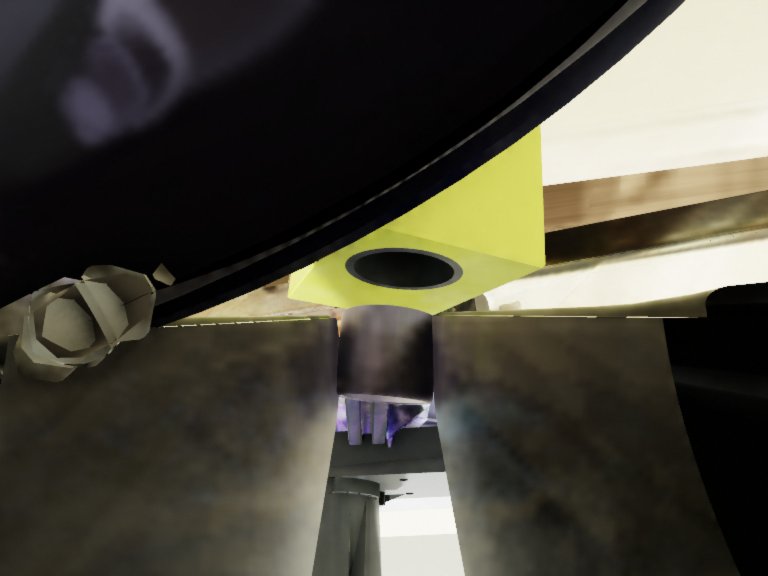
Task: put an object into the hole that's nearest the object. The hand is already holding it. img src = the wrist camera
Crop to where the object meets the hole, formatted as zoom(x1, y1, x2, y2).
zoom(300, 230, 530, 460)
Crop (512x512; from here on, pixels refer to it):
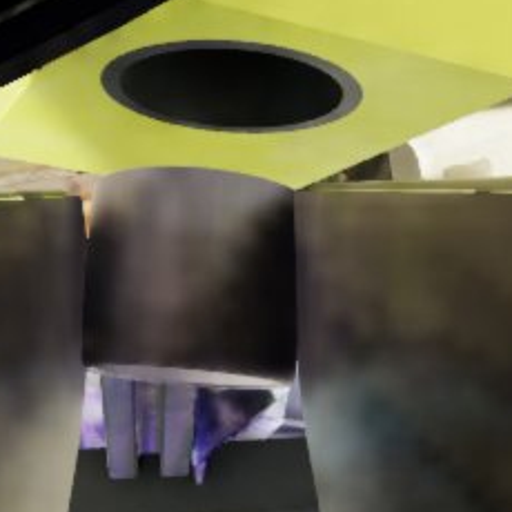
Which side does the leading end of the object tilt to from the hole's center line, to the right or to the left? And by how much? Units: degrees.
1 degree right
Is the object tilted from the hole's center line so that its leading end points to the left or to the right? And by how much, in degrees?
1 degree right
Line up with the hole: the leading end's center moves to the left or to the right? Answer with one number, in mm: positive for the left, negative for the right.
-2
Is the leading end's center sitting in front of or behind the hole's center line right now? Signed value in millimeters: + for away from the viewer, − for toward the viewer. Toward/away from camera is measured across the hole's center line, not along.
3
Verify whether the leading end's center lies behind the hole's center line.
Yes
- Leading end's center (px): (199, 196)
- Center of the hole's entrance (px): (230, 92)
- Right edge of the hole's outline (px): (342, 100)
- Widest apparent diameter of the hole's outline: 224 px
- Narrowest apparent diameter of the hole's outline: 78 px
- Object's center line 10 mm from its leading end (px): (189, 315)
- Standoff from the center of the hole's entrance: 8 mm
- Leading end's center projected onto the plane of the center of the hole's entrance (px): (206, 104)
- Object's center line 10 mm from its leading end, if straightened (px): (190, 315)
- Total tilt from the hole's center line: 1 degree
